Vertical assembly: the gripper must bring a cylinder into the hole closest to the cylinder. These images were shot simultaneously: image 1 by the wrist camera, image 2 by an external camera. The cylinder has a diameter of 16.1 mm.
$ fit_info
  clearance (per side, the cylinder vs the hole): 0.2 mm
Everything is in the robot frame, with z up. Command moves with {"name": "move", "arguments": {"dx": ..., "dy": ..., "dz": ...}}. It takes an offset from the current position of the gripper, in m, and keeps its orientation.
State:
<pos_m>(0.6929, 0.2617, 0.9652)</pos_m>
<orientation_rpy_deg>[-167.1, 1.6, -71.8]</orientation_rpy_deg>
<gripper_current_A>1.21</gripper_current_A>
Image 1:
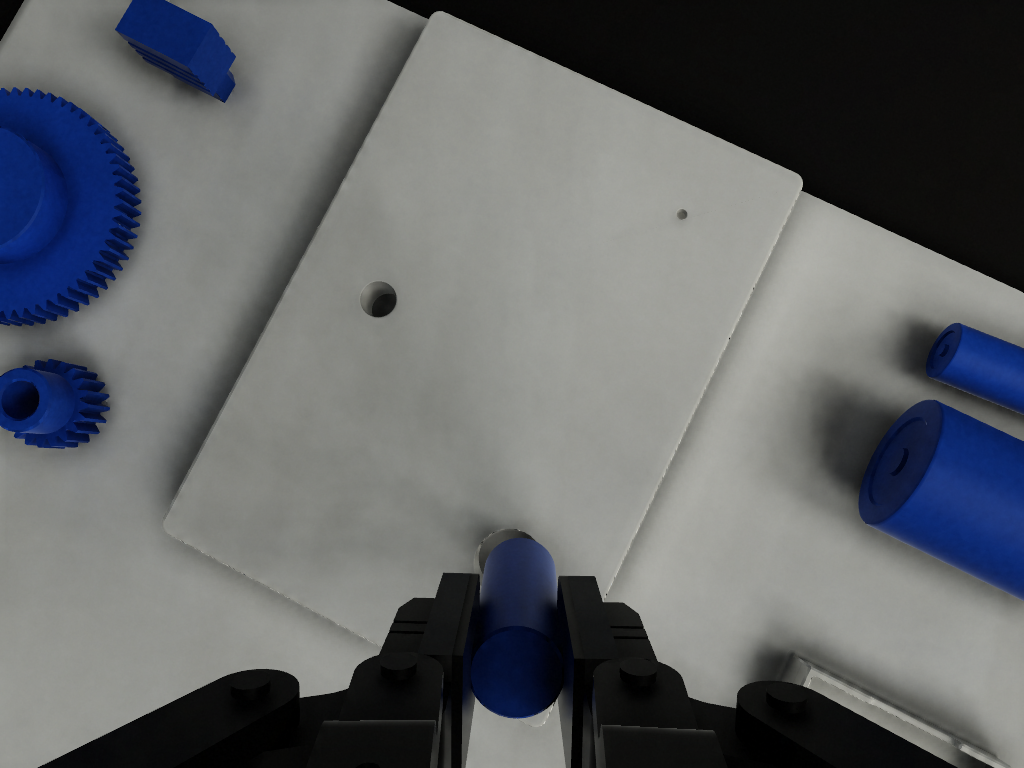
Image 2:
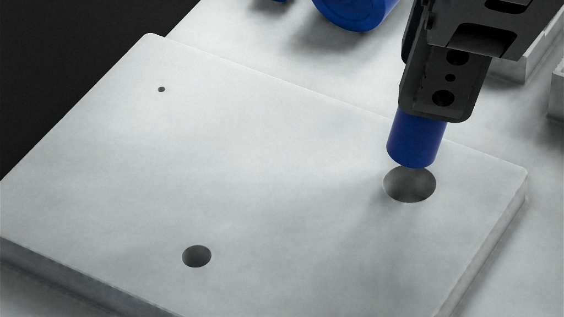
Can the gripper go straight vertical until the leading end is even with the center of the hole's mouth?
{"name": "move", "arguments": {"dx": 0.0000, "dy": 0.0000, "dz": -0.0117}}

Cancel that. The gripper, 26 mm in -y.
{"name": "move", "arguments": {"dx": 0.0000, "dy": -0.0260, "dz": 0.0000}}
